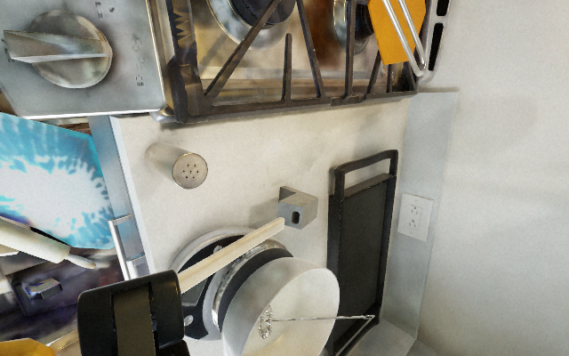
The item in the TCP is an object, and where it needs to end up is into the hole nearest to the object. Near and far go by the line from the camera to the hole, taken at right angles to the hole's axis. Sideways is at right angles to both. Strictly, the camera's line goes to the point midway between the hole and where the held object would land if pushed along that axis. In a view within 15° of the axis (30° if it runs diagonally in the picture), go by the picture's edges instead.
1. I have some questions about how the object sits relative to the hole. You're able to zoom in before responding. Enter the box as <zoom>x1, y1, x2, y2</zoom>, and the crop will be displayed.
<zoom>230, 180, 330, 280</zoom>
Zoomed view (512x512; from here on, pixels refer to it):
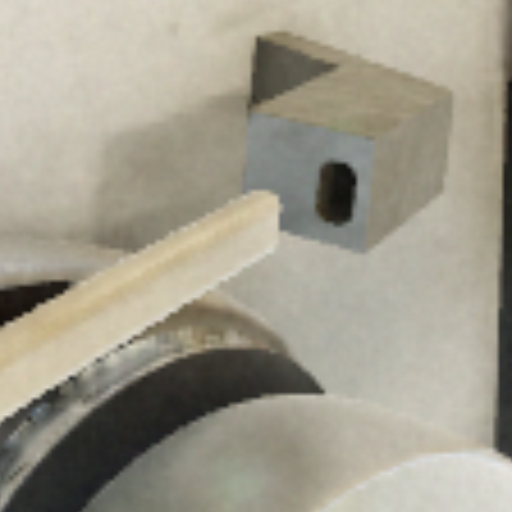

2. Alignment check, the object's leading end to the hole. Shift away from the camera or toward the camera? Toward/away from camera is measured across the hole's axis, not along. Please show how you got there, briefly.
Leading end at (269, 216), hole at (335, 193)
Gap along the axis ≈ 20.9 mm
Pushed straight in, it lands at (309, 192)
Its miss has a component of 22.1 px away from the camera
Scale that way ≈ 3.53 px/mm
Offset = 22.1 / 3.53 = 6.3 mm
=> Toward

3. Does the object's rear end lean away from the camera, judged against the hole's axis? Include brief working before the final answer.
Leading end at (269, 216)
50 mm back along its center line: (128, 295)
If it were straight, that would be at (153, 289)
The difference has a component of 25.7 px away from the camera
At about 3.97 px/mm, that's 25.7 / 3.97 = 6.5 mm
Its rear end leans asin(6.5 / 50) = 7° that way, so its leading end points toward the camera
=> Yes

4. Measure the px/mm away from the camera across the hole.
3.6

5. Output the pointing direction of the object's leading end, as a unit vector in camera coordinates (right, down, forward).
[0.56, -0.18, 0.81]

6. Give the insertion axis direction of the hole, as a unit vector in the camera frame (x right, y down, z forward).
[0.45, -0.14, 0.88]
